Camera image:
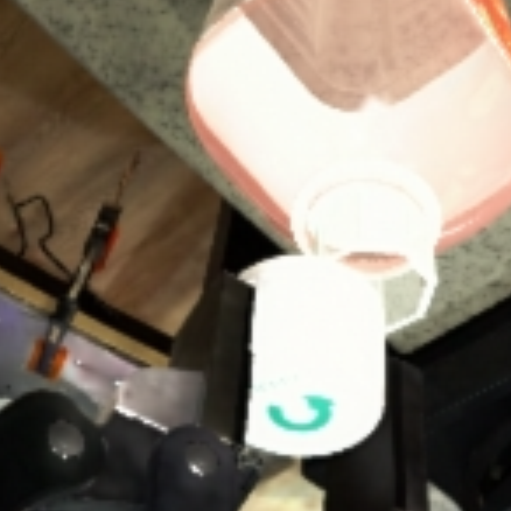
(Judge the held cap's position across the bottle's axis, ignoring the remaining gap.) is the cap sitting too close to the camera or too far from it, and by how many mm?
too far from the camera, 2.1 mm
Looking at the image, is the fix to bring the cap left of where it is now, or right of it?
The fix is to bring it right.
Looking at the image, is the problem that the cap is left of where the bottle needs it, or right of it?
It's left of it.
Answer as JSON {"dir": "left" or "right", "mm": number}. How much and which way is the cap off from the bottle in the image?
{"dir": "left", "mm": 13.0}
